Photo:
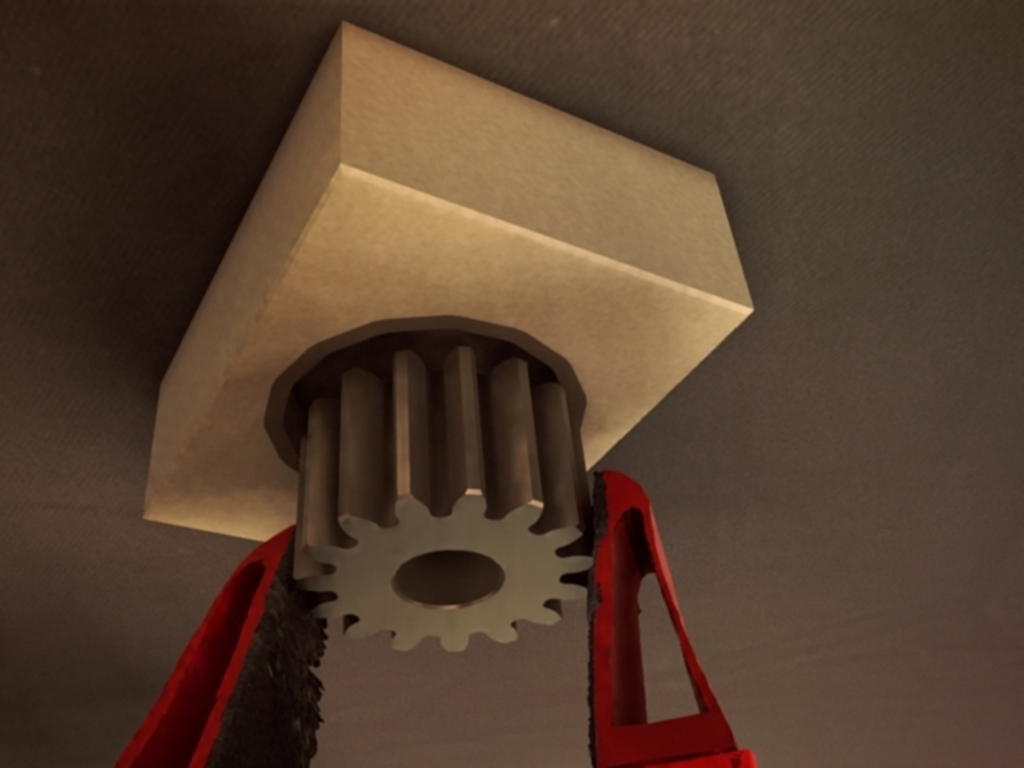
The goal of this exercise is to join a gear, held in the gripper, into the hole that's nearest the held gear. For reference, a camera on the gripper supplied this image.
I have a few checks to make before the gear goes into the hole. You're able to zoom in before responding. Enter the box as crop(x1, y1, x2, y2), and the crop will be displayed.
crop(140, 190, 670, 720)
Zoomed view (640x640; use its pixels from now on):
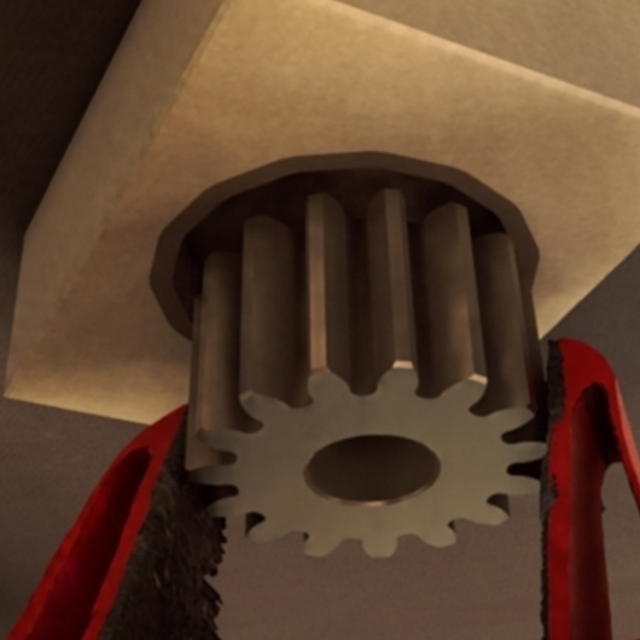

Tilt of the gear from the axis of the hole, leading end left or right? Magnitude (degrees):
0°

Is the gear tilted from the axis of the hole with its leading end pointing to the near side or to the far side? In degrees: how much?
Far side, 3°

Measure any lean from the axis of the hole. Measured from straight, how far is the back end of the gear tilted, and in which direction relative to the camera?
3°, toward the camera

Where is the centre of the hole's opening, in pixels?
[347, 279]

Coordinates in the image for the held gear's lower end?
[364, 299]

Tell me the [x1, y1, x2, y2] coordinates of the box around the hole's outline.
[172, 168, 514, 371]

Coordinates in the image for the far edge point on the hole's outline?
[352, 371]

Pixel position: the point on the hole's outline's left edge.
[173, 289]

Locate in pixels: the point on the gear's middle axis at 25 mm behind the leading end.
[372, 469]

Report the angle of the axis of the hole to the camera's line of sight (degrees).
54°

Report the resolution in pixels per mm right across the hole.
7.8

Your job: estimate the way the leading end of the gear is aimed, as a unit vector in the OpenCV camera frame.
[-0.08, -0.75, 0.65]

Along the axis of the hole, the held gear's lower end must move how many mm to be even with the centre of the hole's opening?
3 mm

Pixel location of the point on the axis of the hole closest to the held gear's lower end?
[348, 301]

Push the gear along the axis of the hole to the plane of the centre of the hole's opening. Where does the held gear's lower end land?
[362, 278]
